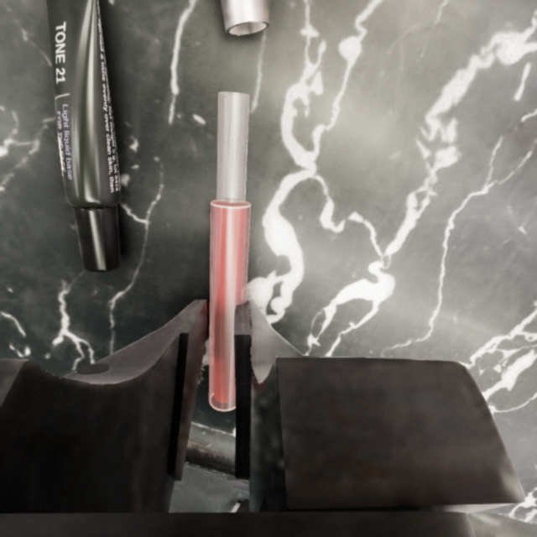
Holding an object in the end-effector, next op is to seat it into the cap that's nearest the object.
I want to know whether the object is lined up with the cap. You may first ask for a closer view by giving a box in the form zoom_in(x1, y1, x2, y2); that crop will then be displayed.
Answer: zoom_in(110, 0, 370, 260)
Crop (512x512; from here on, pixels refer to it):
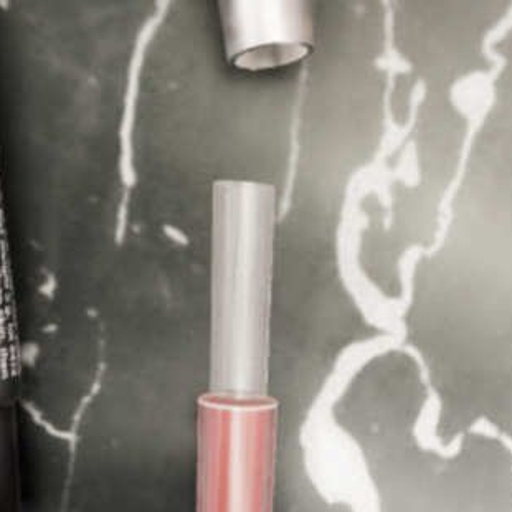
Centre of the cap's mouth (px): (271, 56)
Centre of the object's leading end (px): (244, 184)
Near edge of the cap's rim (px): (271, 45)
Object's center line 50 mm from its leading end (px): (235, 466)
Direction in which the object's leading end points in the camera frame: [0.07, -0.93, -0.35]
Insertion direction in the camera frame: [-0.14, -0.92, -0.36]
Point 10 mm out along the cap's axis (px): (281, 127)
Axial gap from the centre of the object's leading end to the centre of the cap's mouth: 17.4 mm
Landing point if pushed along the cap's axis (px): (225, 67)
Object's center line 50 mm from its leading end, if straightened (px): (289, 463)

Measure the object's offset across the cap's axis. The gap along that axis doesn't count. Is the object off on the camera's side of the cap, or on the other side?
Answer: the other side

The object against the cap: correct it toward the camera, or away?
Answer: toward the camera

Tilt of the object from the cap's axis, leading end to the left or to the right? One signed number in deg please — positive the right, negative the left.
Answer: 12

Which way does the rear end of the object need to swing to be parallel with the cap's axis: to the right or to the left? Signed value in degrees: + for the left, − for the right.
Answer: -12
